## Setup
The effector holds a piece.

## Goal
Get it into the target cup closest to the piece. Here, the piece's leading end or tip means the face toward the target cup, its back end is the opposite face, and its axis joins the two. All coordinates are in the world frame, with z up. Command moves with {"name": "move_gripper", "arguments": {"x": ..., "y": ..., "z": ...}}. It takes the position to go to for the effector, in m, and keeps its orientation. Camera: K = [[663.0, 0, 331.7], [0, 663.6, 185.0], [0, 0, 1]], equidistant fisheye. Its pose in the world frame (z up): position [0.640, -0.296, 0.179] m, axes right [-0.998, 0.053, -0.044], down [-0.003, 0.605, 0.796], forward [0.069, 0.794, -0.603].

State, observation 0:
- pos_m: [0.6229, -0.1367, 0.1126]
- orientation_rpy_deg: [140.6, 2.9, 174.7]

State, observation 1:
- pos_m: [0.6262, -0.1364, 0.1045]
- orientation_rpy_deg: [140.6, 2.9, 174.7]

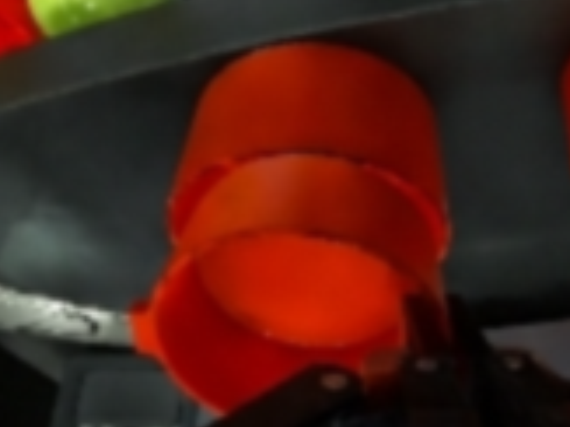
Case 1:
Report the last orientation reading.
[140.6, 2.9, 174.7]

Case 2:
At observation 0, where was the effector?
[0.6229, -0.1367, 0.1126]
